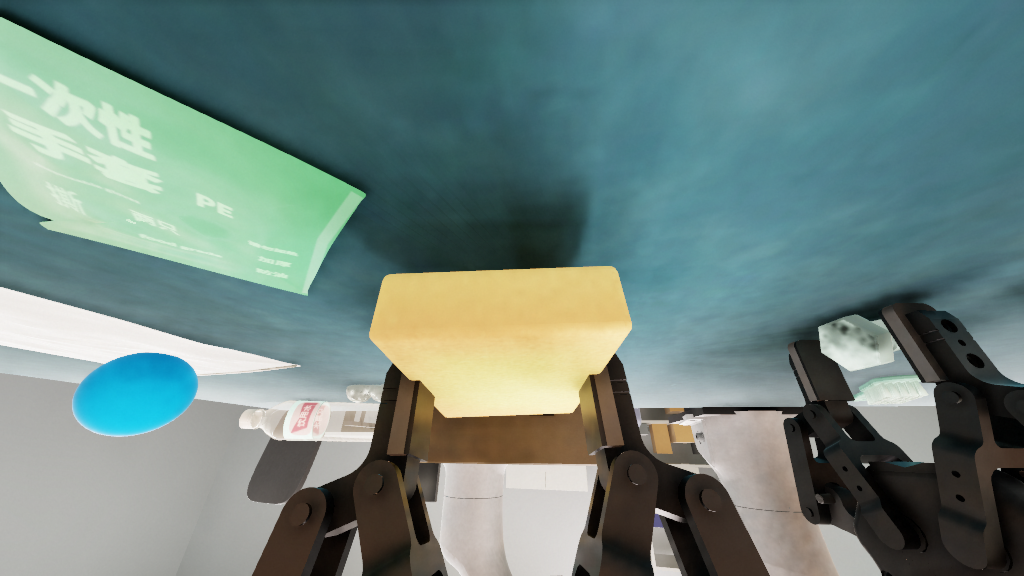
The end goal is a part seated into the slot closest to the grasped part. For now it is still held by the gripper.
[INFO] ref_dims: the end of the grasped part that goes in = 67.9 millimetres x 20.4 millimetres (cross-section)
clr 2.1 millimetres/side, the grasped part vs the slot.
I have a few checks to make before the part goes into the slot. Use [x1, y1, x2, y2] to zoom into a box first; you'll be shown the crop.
[390, 260, 610, 480]
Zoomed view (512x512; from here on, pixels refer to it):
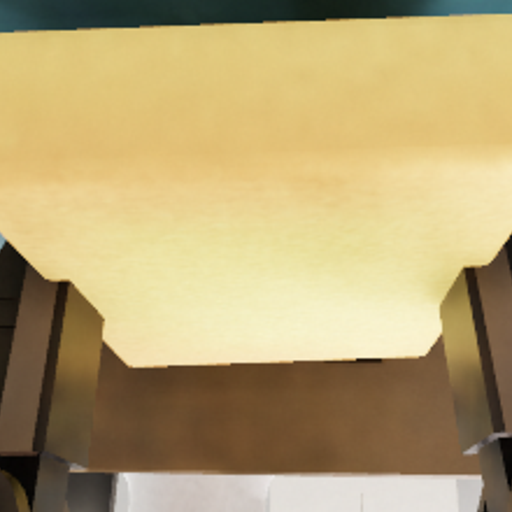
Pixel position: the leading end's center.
(275, 316)
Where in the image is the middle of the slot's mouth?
(257, 311)
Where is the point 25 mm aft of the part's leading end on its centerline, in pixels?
(270, 284)
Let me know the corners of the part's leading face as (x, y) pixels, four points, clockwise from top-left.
(134, 278), (416, 267), (428, 357), (126, 368)
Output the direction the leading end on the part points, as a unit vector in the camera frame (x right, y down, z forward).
[0.03, 0.55, 0.83]
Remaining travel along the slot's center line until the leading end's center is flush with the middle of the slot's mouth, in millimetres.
Unclear from nearly end-on: probably 13 to 34 mm. A side view would help.
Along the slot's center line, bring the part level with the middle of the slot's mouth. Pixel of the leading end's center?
(280, 333)
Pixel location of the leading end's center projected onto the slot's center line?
(249, 290)
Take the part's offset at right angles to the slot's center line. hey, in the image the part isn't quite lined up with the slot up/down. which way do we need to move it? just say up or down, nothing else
up
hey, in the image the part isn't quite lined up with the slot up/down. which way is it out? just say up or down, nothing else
down
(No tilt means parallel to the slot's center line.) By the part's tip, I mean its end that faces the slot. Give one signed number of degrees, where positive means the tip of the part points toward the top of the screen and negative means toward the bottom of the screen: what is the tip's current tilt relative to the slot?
-5
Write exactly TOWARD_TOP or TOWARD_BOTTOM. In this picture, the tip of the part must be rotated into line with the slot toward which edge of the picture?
TOWARD_TOP
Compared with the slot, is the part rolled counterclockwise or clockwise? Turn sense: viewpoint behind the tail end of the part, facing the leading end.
counterclockwise
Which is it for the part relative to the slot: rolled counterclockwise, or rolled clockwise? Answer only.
counterclockwise
